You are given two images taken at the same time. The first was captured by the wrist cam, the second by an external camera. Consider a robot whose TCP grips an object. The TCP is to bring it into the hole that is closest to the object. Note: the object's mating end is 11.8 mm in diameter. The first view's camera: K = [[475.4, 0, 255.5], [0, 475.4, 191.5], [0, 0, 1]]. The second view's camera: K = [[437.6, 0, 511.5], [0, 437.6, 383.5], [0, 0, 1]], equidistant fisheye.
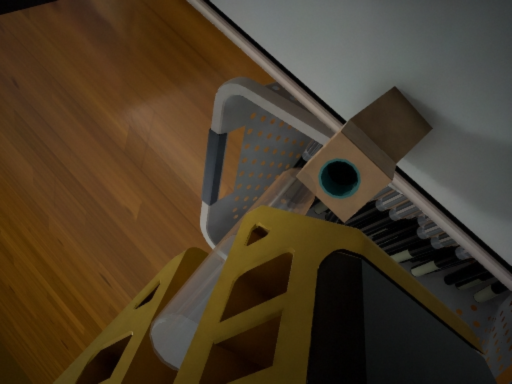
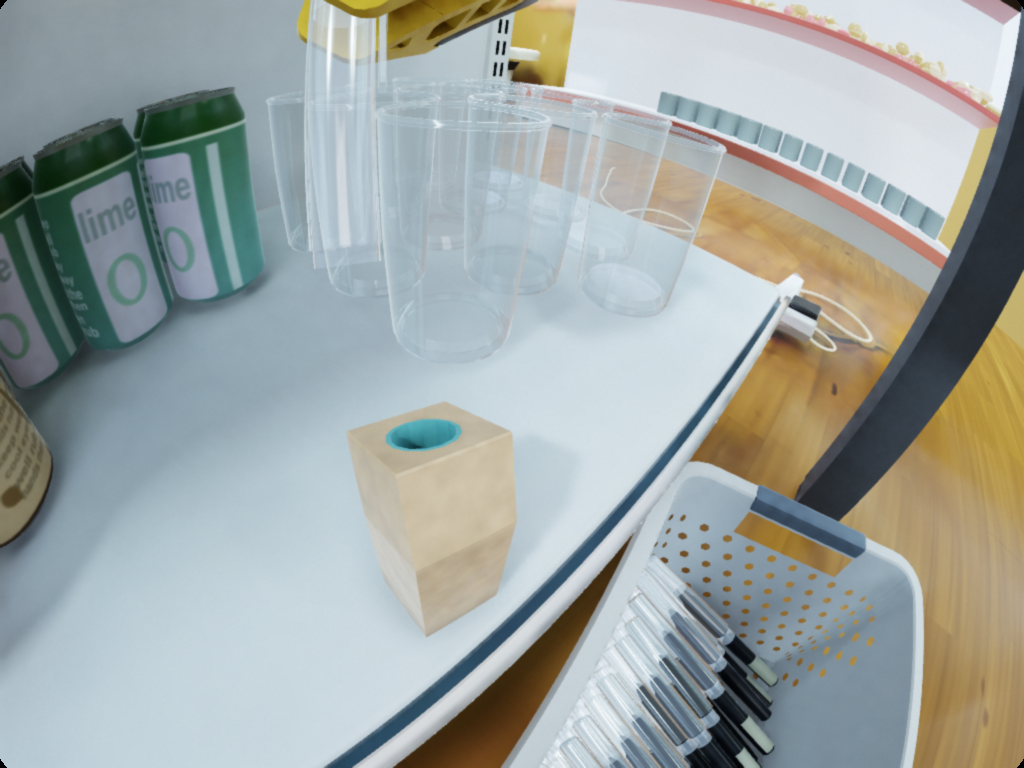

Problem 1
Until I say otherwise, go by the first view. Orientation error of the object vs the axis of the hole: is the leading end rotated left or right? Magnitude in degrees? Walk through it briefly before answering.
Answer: Leading end at (298, 185)
50 mm back along its center line: (234, 270)
If it were straight, that would be at (233, 270)
The difference has a component of 1.2 px right
At about 5.07 px/mm, that's 1.2 / 5.07 = 0.2 mm
Its tail end leans asin(0.2 / 50) = 0° that way
=> 0°
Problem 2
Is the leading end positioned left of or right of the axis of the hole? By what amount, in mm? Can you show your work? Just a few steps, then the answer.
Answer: Leading end at (298, 185), hole at (339, 178)
Gap along the axis ≈ 31.9 mm
Pushed straight in, it lands at (320, 156)
Its miss has a component of 19.6 px left
Scale that way ≈ 2.93 px/mm
Offset = 19.6 / 2.93 = 6.7 mm
=> left, 6.7 mm
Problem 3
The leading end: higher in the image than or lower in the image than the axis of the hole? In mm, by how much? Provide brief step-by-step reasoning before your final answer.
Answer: Leading end at (298, 185), hole at (339, 178)
Gap along the axis ≈ 31.9 mm
Pushed straight in, it lands at (320, 156)
Its miss has a component of 20.8 px up in the image
Scale that way ≈ 2.81 px/mm
Offset = 20.8 / 2.81 = 7.4 mm
=> higher, 7.4 mm
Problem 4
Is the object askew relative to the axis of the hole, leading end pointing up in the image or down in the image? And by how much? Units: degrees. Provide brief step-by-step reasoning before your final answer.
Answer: Leading end at (298, 185)
50 mm back along its center line: (234, 270)
If it were straight, that would be at (233, 270)
The difference has a component of 0.3 px down in the image
At about 4.71 px/mm, that's 0.3 / 4.71 = 0.1 mm
Its tail end leans asin(0.1 / 50) = 0° that way
=> 0°
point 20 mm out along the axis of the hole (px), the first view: (328, 198)
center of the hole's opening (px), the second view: (423, 433)
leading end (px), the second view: (347, 264)
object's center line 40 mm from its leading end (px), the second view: (341, 37)
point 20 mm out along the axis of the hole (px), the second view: (411, 327)
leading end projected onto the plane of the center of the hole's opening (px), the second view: (372, 447)
